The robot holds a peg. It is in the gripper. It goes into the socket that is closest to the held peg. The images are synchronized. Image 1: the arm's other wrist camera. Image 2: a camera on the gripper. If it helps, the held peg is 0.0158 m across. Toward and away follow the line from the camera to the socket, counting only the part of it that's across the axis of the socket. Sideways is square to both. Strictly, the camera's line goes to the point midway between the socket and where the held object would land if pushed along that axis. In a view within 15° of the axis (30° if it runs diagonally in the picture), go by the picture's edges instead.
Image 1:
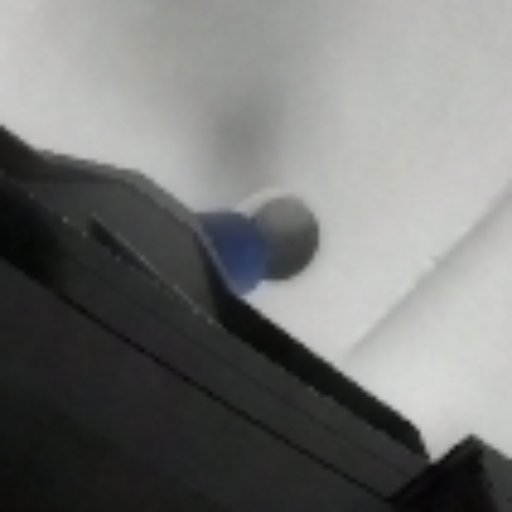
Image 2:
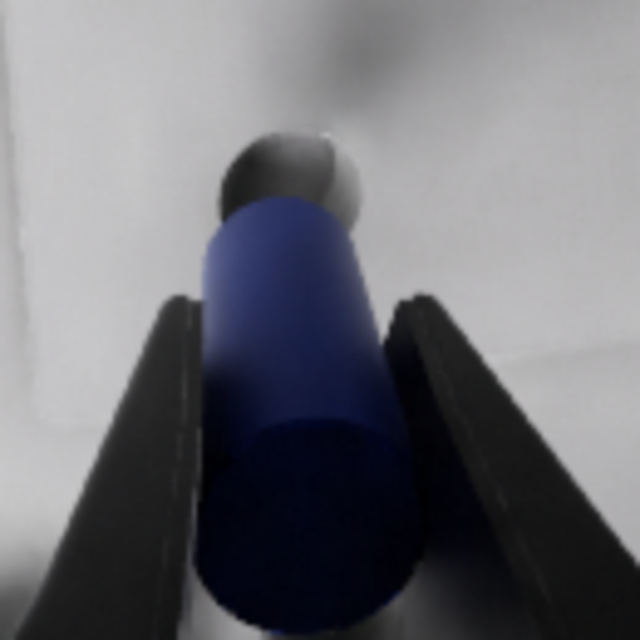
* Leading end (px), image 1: [225, 255]
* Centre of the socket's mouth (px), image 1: [273, 235]
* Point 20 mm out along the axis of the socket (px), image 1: [246, 231]
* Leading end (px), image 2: [280, 269]
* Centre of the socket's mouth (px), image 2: [292, 199]
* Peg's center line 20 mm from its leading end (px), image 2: [290, 349]
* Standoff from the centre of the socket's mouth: 20 mm
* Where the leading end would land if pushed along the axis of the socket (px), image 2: [246, 208]
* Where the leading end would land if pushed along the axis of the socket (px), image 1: [254, 257]

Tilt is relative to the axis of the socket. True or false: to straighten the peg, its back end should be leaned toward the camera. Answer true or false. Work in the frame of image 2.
false

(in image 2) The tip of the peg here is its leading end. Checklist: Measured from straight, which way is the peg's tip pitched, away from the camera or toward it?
The tip is pitched 6° away from the camera.

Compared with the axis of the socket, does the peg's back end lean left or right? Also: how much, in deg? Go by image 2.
Left, 7 degrees

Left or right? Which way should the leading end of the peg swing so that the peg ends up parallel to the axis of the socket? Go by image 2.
Left

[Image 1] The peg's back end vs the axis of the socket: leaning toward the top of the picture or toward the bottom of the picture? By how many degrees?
Down, 5 degrees
